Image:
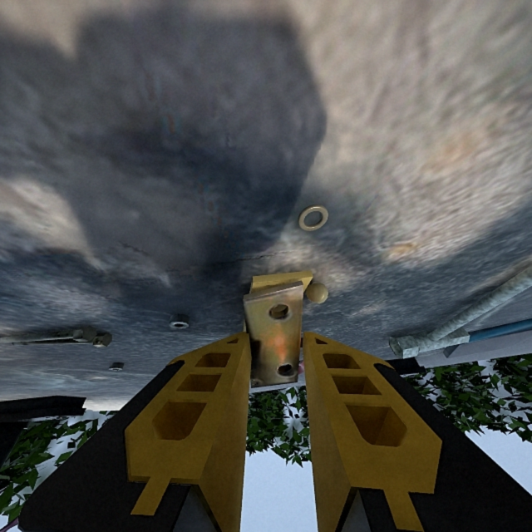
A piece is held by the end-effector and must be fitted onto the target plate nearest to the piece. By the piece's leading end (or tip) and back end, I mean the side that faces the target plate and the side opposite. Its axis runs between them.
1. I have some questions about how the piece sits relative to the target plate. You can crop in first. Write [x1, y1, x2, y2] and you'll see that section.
[190, 200, 390, 400]
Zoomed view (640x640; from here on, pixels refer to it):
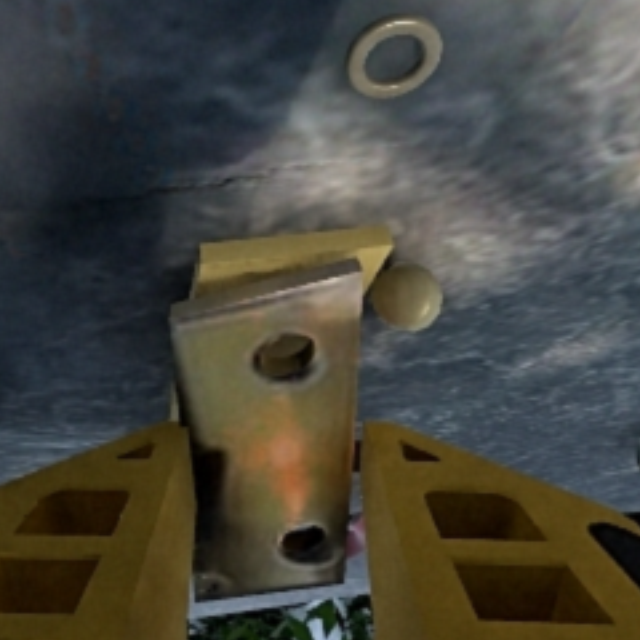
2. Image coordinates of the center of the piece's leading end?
(264, 445)
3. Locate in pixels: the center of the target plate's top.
(254, 358)
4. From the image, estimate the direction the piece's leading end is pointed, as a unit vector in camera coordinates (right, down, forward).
[-0.02, -0.42, 0.91]
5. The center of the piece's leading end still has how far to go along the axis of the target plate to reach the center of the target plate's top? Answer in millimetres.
15 mm
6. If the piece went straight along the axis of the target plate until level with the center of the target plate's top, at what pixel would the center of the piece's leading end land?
(254, 358)
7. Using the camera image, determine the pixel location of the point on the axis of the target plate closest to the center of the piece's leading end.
(265, 446)
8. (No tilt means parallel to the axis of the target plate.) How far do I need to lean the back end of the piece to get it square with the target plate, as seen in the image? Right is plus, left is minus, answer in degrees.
2.2°
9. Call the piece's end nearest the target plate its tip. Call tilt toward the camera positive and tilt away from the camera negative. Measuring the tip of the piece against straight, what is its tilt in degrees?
-26.1°
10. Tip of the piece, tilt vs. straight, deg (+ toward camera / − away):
-26.1°
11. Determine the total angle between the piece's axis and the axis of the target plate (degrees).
26.2°
